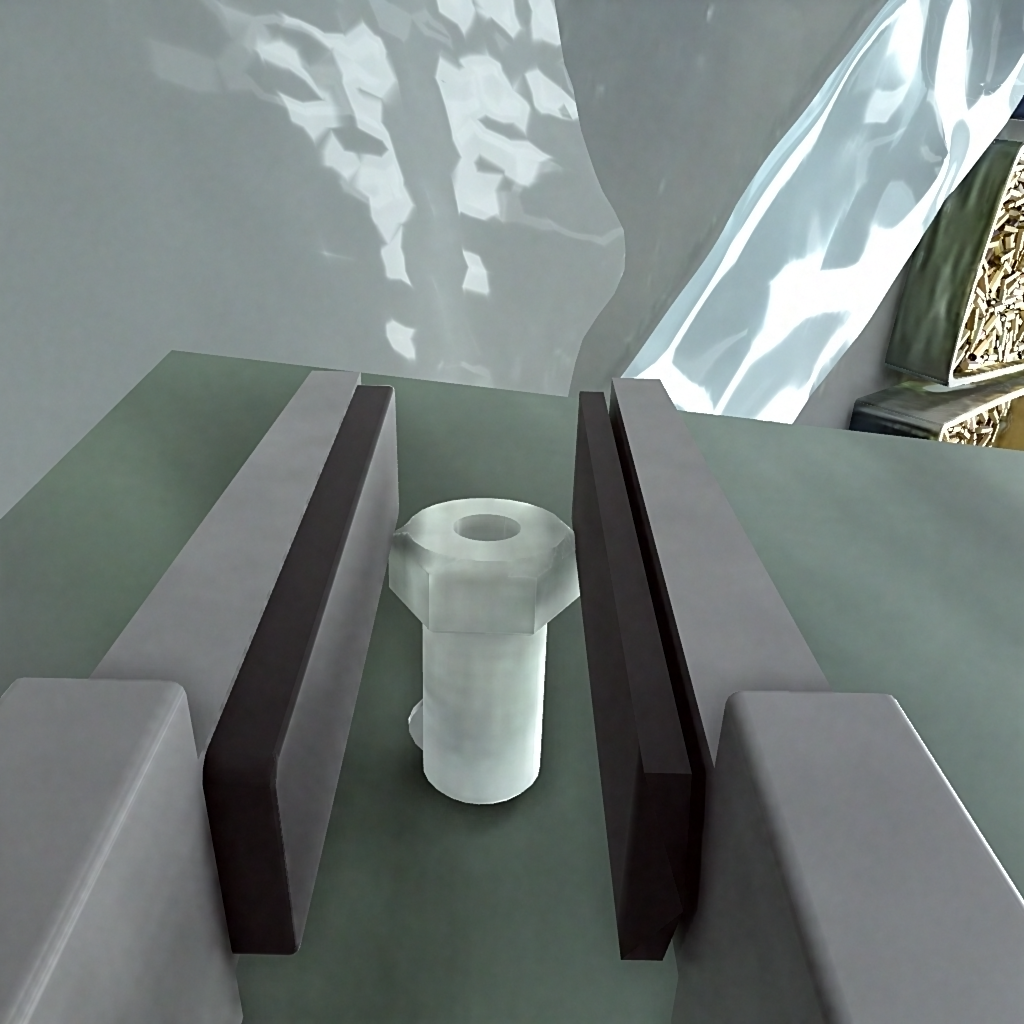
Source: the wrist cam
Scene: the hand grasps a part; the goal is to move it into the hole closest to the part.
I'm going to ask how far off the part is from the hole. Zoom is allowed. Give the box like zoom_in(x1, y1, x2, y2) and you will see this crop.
zoom_in(140, 440, 720, 1020)
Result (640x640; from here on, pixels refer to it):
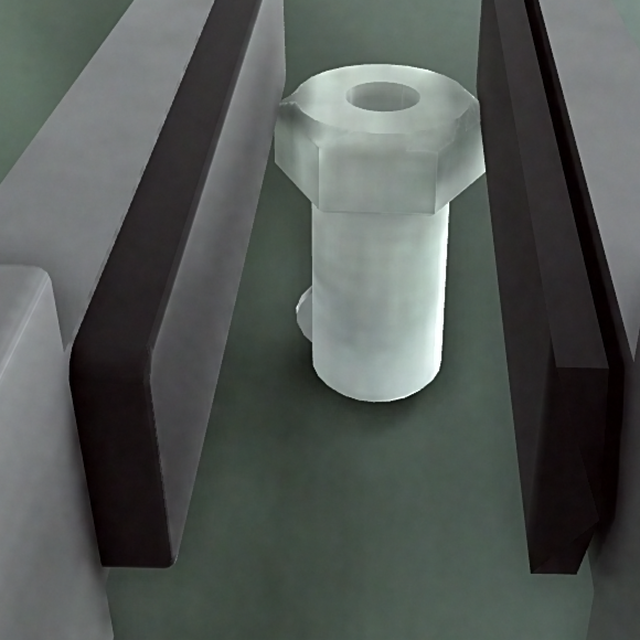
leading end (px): (376, 363)
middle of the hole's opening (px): (357, 315)
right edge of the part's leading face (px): (440, 367)
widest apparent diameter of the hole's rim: 121 px
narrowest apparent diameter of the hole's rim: 84 px
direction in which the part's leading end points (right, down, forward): [-0.03, 0.92, 0.38]
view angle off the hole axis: 47°
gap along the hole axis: 2 mm
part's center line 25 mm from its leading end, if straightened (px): (410, 117)
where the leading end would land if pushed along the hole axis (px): (374, 380)

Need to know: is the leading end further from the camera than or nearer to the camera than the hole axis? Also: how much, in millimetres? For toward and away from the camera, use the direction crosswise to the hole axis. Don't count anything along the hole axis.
nearer, 8 mm

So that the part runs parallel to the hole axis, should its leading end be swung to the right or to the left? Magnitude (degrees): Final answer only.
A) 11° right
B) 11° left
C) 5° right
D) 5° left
D

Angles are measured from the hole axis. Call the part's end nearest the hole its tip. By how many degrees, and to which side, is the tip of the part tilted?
5° to the right

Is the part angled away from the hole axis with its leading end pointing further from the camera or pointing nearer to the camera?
nearer

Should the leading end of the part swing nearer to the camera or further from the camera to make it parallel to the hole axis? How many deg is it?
further, 7°
